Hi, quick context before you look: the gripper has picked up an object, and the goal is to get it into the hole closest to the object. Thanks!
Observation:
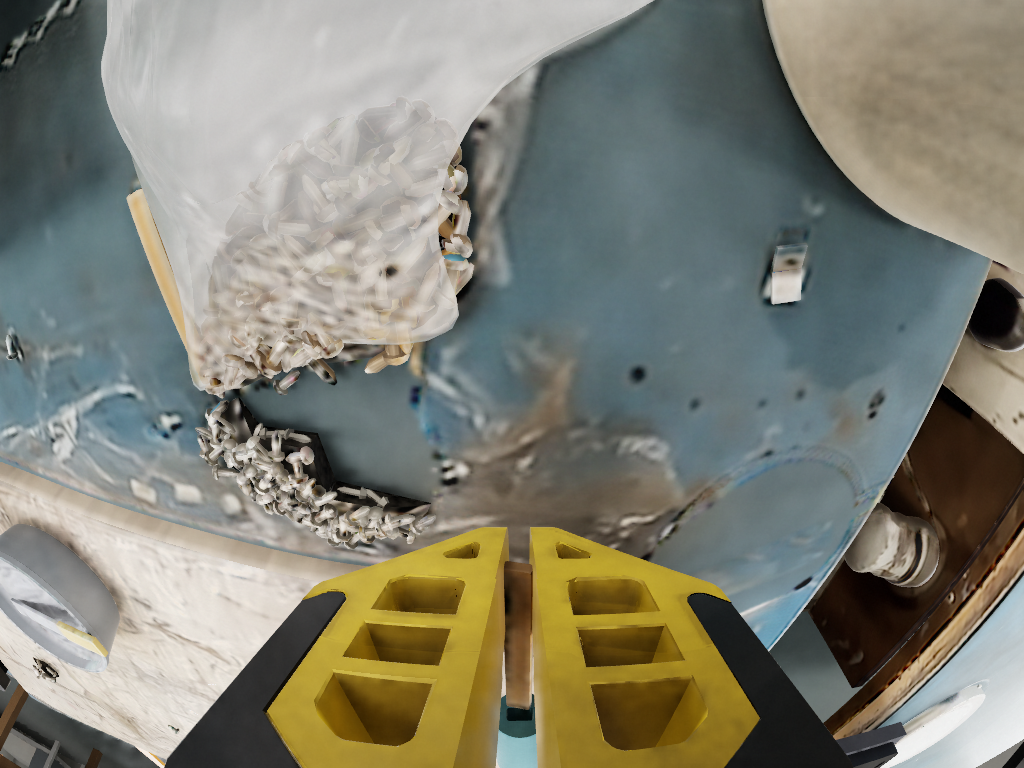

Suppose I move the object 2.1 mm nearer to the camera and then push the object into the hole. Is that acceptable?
No. That move goes the wrong way. Tilt the object's rear end 5° nearer to the camera, pivoting on its leading end. Twist it 13° anticlockwise, as seen from its rear end. Move the object 2.1 mm further from the camera. Then push it straight in.
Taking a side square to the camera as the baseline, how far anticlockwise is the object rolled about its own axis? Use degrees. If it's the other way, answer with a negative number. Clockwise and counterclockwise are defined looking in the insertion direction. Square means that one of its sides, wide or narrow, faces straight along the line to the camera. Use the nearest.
-13
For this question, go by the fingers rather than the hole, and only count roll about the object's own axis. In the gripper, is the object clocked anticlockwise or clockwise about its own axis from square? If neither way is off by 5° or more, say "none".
Clockwise
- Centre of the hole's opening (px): [520, 714]
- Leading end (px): [518, 704]
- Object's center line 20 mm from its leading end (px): [518, 654]
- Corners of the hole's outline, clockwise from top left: [506, 707], [533, 707], [534, 720], [506, 720]
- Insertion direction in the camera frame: [0.01, 0.88, 0.47]
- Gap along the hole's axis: 9.6 mm
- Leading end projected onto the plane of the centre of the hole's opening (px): [519, 721]
